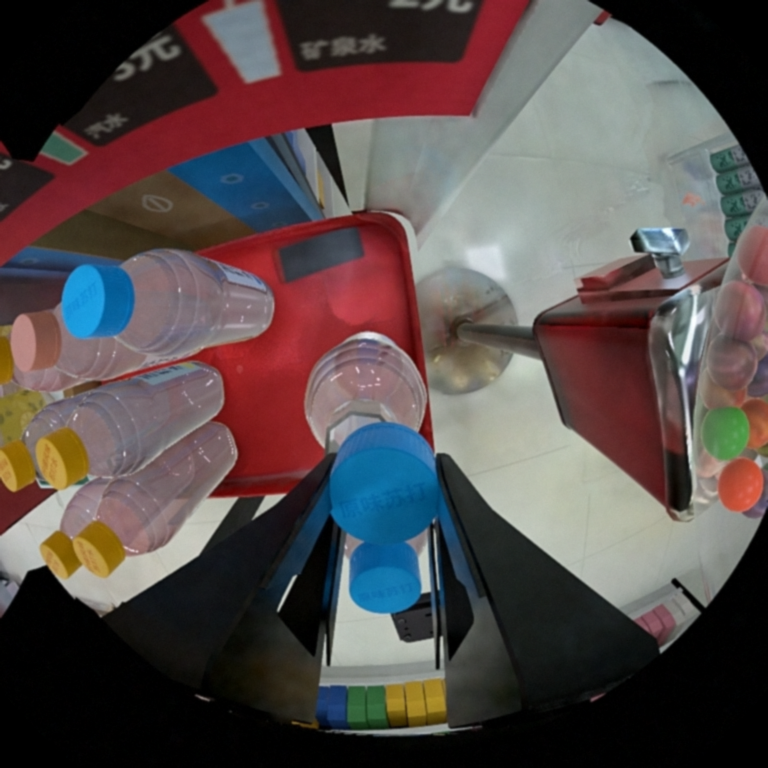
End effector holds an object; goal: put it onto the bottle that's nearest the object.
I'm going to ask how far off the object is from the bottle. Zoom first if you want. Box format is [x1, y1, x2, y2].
[270, 340, 460, 530]
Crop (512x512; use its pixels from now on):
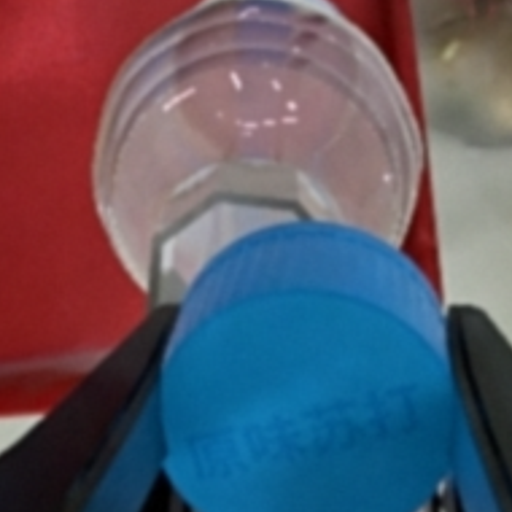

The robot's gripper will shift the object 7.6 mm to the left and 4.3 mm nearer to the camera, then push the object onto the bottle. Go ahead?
Not yet. Tilt the object's back end 4° to the right, pivoting on its leading end. Then make that move, and guide it straight on.
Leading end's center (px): [310, 350]
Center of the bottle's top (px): [245, 289]
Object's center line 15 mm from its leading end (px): [306, 412]
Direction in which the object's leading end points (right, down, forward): [0.03, -0.18, 0.98]
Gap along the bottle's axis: 8.3 mm
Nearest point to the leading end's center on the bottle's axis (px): [243, 316]
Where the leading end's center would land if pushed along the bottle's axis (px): [308, 321]
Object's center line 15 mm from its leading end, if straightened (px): [316, 414]
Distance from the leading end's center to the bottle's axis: 8.7 mm
